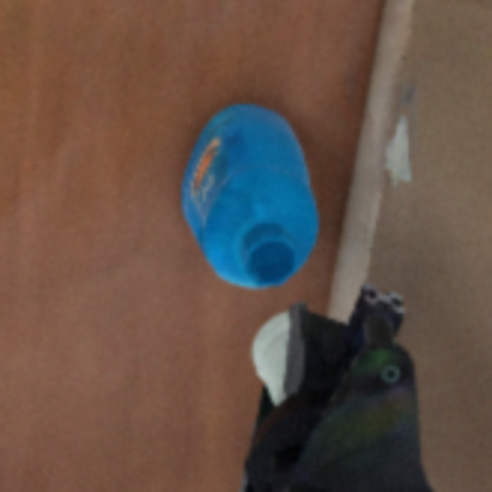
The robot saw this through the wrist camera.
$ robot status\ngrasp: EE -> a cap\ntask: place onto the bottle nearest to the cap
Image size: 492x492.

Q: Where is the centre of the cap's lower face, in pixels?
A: (291, 343)
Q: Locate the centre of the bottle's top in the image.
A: (272, 261)
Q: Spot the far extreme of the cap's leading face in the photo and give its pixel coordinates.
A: (301, 373)
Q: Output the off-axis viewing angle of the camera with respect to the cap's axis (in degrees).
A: 39.8 degrees
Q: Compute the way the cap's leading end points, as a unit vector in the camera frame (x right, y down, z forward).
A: [-0.28, -0.30, 0.91]
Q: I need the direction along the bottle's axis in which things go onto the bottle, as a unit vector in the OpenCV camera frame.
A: [-0.25, -0.24, 0.94]
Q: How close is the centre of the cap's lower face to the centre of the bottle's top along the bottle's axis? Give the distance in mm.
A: 30.5 mm
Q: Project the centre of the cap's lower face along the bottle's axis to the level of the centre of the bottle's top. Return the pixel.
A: (275, 295)
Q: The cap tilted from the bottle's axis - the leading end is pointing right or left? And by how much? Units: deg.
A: Left, 0.6 degrees
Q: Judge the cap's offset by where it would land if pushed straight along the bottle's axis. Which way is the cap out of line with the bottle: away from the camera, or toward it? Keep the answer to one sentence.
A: It is out of line away from the camera.
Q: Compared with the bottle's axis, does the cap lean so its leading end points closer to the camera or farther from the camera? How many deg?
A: Closer, 4.3 degrees
